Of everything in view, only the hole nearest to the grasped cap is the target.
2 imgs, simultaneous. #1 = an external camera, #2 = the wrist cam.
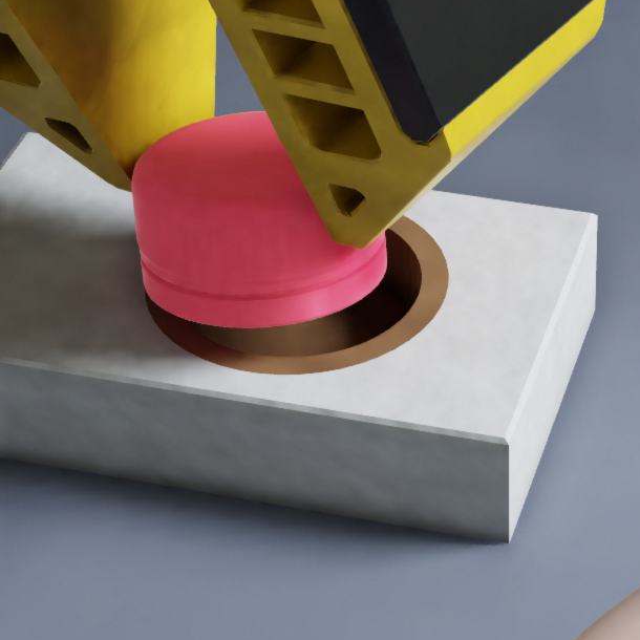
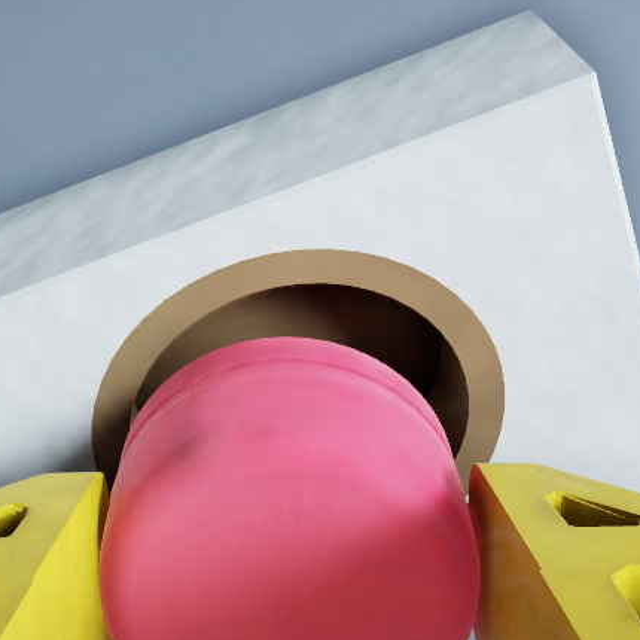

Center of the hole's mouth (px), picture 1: (297, 279)
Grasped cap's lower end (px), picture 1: (266, 272)
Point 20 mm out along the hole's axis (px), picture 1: (288, 151)
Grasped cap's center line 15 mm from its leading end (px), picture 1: (256, 165)
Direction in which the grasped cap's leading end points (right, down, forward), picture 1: [0.03, 0.88, 0.48]
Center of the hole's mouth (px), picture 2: (301, 428)
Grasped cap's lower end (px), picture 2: (286, 483)
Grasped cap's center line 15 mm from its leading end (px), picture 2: (288, 594)
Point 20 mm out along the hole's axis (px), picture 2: (339, 594)
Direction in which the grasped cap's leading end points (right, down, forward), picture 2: [0.02, -0.34, 0.94]
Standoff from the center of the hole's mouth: 2.8 mm
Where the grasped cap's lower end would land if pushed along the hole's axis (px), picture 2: (282, 462)
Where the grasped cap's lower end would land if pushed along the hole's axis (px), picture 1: (267, 290)

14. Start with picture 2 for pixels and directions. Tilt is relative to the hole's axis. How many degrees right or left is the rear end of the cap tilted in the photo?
5.8° left.

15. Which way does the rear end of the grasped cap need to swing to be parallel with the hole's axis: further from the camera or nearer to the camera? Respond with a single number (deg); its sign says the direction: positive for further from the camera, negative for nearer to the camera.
+8.3

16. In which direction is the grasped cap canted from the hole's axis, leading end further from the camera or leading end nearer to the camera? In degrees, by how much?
Further, 8.3°

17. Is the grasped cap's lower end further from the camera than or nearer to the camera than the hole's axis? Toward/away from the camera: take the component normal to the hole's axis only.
Further

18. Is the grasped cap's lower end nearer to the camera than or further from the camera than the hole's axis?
Further

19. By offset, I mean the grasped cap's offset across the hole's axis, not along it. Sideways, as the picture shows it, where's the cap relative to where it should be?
Too far left

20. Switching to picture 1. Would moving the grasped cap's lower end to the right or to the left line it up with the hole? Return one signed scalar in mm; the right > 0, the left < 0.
+4.0

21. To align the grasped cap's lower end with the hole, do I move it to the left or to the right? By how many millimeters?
Right, 4.0 mm
